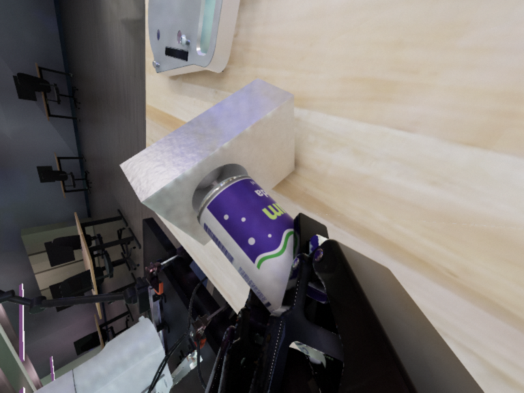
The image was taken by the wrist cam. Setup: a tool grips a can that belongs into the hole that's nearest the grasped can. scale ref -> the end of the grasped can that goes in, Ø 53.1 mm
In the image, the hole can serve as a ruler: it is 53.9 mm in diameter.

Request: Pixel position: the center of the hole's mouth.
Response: (222, 192)

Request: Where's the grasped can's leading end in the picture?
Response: (223, 196)

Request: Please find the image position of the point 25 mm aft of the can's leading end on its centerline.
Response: (243, 219)

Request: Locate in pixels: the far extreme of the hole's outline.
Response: (234, 204)

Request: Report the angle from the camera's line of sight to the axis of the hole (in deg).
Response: 53

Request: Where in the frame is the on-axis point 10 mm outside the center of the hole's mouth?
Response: (229, 199)

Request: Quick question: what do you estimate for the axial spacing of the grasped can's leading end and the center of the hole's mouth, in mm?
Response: 6.7

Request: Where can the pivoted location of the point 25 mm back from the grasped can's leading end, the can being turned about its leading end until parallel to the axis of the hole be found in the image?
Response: (242, 217)

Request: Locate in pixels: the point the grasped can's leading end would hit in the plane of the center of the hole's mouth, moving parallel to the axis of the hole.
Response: (218, 192)

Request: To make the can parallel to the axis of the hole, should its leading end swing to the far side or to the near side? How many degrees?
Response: 11 deg to the far side

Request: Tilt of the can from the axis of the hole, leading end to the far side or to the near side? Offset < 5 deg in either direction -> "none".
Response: near side

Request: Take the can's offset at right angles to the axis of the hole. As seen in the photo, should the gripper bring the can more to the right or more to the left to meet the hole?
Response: It should bring it more to the right.

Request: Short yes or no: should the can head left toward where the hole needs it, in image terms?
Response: No

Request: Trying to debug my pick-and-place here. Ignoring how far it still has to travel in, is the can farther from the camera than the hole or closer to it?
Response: Closer

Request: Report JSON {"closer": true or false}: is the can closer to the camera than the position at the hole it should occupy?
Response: {"closer": true}

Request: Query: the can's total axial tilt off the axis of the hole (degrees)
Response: 11
